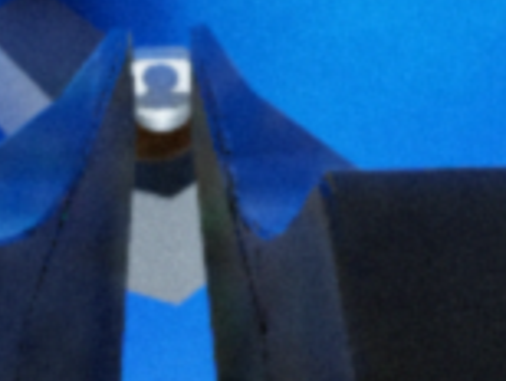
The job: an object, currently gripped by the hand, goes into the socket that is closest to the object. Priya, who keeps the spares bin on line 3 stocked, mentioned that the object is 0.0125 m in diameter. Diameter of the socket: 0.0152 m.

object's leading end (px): (162, 113)
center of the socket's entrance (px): (153, 126)
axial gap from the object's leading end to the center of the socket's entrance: 3 mm
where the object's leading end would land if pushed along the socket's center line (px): (163, 125)
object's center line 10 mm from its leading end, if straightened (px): (159, 72)
